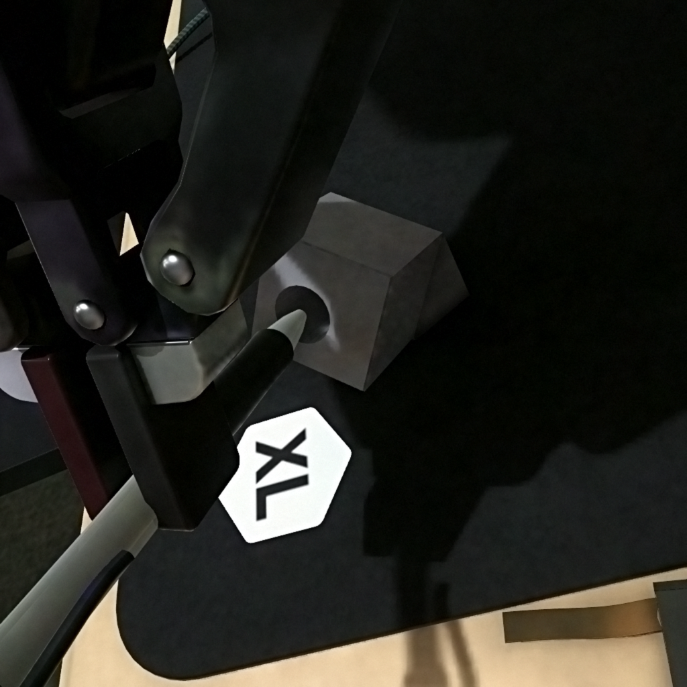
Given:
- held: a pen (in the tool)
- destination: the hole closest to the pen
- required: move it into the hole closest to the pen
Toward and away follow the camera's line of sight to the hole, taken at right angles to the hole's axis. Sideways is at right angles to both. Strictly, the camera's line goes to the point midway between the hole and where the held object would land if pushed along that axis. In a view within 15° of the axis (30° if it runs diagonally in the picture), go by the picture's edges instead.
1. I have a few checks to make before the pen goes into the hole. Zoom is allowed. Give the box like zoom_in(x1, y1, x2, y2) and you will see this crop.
zoom_in(190, 200, 390, 400)
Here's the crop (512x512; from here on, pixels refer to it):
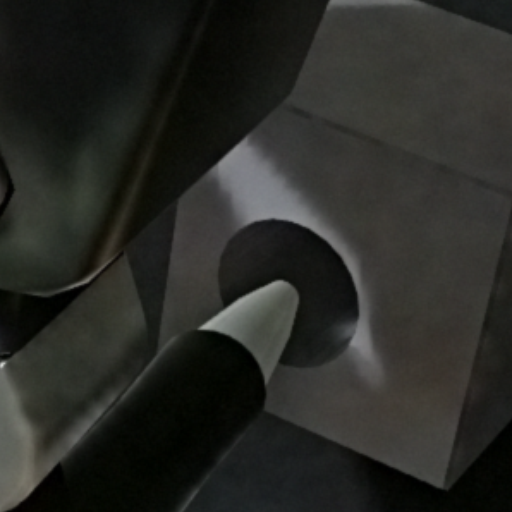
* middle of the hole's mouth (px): x=287, y=294
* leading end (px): x=283, y=295
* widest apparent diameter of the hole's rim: 162 px
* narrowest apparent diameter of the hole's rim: 127 px
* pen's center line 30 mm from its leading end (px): x=157, y=446
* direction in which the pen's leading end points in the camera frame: [0.33, -0.49, 0.81]
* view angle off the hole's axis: 38°
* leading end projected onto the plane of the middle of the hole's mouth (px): x=287, y=292
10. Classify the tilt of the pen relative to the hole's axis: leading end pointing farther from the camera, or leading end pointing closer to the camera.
farther
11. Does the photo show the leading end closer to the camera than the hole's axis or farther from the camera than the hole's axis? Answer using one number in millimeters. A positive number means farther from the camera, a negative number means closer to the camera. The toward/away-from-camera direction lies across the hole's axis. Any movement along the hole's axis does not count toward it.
-0.2
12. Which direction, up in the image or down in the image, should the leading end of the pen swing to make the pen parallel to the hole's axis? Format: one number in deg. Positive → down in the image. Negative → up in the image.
7
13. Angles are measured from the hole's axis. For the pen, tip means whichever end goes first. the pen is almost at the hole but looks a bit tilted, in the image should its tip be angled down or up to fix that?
its tip should be angled down.
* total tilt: 7°
